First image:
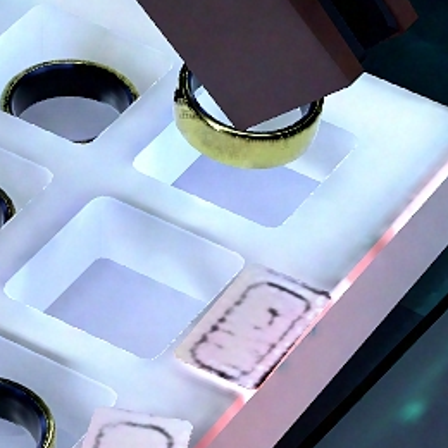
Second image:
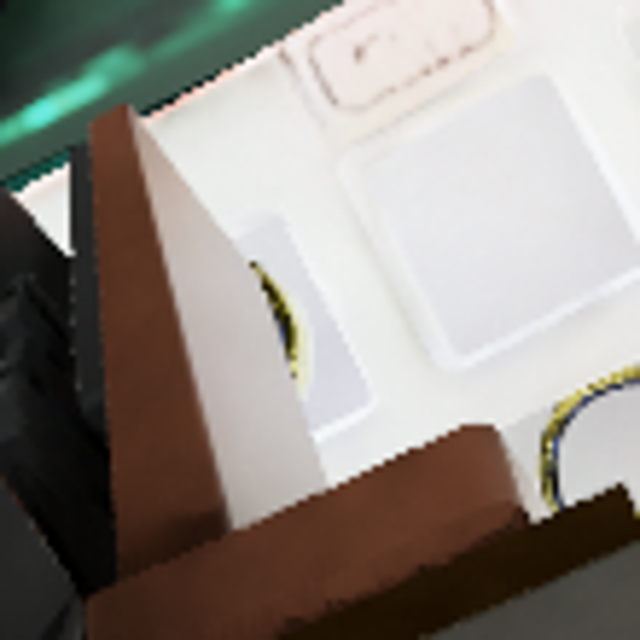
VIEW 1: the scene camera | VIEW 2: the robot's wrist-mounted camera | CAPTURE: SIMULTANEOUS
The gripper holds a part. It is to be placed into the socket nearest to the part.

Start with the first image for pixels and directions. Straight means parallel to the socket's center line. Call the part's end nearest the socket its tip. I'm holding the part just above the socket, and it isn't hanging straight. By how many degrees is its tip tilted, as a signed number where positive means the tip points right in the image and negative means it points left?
-6°
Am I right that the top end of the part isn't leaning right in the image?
No
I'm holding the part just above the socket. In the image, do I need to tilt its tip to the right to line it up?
Yes
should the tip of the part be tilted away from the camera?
no
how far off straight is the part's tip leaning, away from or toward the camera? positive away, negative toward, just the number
+4°
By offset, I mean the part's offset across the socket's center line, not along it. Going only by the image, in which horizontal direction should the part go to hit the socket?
Rightward
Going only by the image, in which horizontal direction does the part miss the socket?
Leftward
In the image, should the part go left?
No
